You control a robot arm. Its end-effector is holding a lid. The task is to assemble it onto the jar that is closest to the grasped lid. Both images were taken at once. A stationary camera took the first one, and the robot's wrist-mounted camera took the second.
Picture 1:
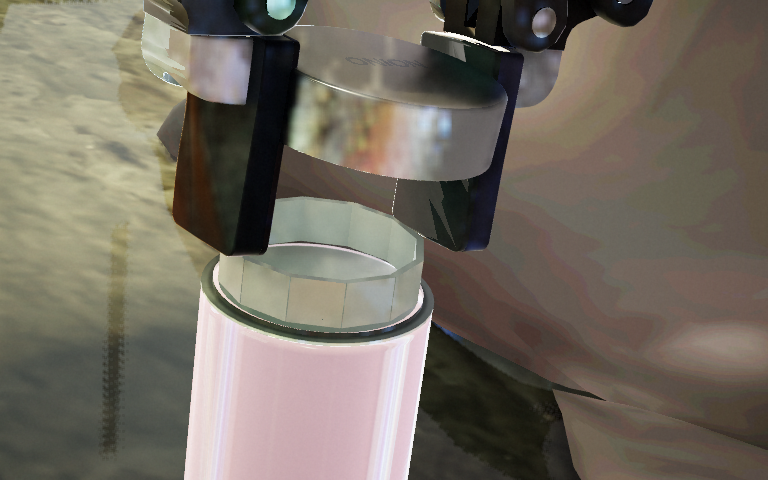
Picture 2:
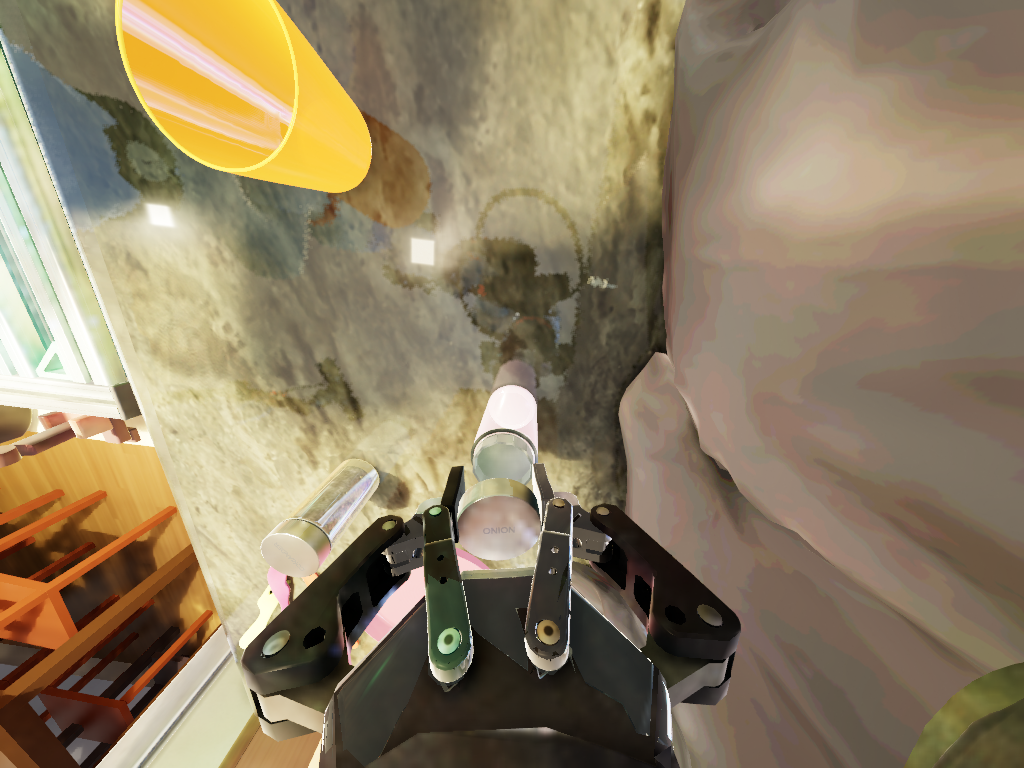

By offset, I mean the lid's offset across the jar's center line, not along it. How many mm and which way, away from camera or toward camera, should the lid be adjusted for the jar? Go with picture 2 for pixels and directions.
10 mm toward the camera.
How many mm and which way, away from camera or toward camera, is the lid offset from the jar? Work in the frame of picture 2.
10 mm away from the camera.
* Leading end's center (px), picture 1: (368, 134)
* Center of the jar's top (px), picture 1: (324, 237)
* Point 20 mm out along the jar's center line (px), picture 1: (336, 135)
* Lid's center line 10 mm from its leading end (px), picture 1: (381, 79)
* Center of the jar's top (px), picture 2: (502, 468)
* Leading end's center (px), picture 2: (498, 510)
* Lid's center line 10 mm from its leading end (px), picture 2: (498, 525)
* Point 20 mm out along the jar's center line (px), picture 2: (499, 491)
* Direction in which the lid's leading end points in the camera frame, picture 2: [-0.05, -0.35, 0.94]
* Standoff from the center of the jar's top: 24 mm
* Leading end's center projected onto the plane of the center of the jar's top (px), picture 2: (502, 481)
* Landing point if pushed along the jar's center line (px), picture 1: (352, 259)
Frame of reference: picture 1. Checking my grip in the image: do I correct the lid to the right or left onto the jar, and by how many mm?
Left, 5 mm
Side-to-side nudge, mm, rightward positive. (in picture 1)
-5 mm
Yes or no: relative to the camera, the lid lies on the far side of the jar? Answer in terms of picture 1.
No
